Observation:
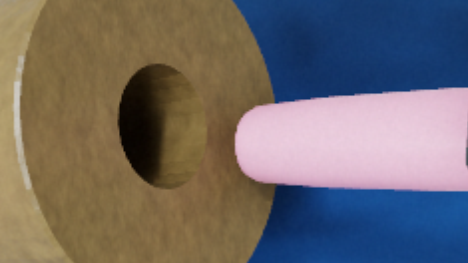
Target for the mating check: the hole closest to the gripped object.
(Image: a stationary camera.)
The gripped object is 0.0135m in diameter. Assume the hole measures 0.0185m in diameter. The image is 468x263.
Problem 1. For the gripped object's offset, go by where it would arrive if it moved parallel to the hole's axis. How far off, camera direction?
15.5 mm too far from the camera.
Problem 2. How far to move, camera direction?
15.5 mm toward the camera.
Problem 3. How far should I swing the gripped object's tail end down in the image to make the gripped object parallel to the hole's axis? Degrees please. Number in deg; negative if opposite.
-5.5
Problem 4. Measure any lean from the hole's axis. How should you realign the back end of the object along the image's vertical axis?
Tilt it up
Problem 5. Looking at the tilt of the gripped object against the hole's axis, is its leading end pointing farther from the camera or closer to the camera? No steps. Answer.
closer
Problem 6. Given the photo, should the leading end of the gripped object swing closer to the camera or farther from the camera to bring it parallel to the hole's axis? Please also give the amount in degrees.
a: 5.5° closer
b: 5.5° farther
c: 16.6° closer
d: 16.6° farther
b
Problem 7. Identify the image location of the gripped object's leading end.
[254, 144]
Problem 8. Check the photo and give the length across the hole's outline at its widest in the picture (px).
126
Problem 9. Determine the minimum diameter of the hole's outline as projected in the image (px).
87
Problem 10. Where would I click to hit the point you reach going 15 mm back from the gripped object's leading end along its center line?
[344, 142]
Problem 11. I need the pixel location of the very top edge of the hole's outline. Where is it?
[155, 63]
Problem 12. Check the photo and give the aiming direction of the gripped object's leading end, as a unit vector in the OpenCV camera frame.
[-0.70, -0.02, 0.71]
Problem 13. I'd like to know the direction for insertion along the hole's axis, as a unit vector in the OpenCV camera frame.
[-0.62, 0.07, 0.78]
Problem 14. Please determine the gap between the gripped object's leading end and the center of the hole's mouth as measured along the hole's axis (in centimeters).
0.37
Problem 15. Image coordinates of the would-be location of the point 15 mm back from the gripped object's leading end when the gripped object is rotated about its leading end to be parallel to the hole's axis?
[338, 132]
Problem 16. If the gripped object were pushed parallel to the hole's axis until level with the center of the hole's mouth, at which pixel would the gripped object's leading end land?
[235, 146]
